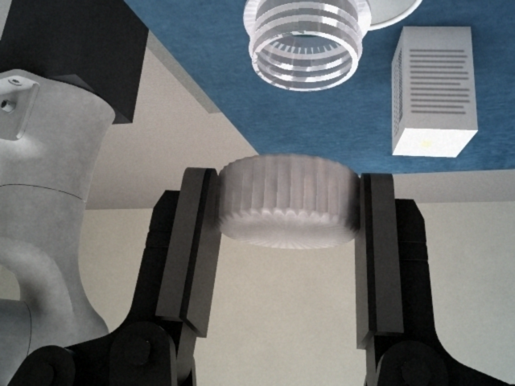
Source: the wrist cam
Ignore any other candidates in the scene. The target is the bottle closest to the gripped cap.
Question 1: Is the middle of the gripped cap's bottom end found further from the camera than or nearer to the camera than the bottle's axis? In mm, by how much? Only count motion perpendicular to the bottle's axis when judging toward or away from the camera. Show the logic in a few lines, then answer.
Leading end at (288, 181), bottle at (304, 64)
Gap along the axis ≈ 36.6 mm
Pushed straight on, it lands at (296, 59)
Its miss has a component of 4.9 px nearer to the camera
Scale that way ≈ 2.02 px/mm
Offset = 4.9 / 2.02 = 2.4 mm
Final answer: nearer, 2.4 mm

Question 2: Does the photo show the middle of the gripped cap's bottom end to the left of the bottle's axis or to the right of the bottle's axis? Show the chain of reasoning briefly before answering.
Leading end at (288, 181), bottle at (304, 64)
Gap along the axis ≈ 36.6 mm
Pushed straight on, it lands at (296, 59)
Its miss has a component of 7.8 px to the left
Scale that way ≈ 3.52 px/mm
Offset = 7.8 / 3.52 = 2.2 mm
Final answer: left

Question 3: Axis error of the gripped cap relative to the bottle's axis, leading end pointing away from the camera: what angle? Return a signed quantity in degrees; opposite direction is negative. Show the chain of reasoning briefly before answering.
Leading end at (288, 181)
10 mm back along its center line: (287, 218)
If it were straight, that would be at (286, 219)
The difference has a component of 0.2 px nearer to the camera
At about 0.98 px/mm, that's 0.2 / 0.98 = 0.2 mm
Its back end leans asin(0.2 / 10) = 1° that way, so its leading end points further from the camera
Final answer: 1

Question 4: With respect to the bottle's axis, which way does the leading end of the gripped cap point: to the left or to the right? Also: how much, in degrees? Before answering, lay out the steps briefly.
Leading end at (288, 181)
10 mm back along its center line: (287, 218)
If it were straight, that would be at (286, 219)
The difference has a component of 0.5 px to the right
At about 3.98 px/mm, that's 0.5 / 3.98 = 0.1 mm
Its back end leans asin(0.1 / 10) = 1° that way, so its leading end points to the left
Final answer: left, 1°

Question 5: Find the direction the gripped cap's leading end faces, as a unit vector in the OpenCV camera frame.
[0.07, -0.94, 0.32]
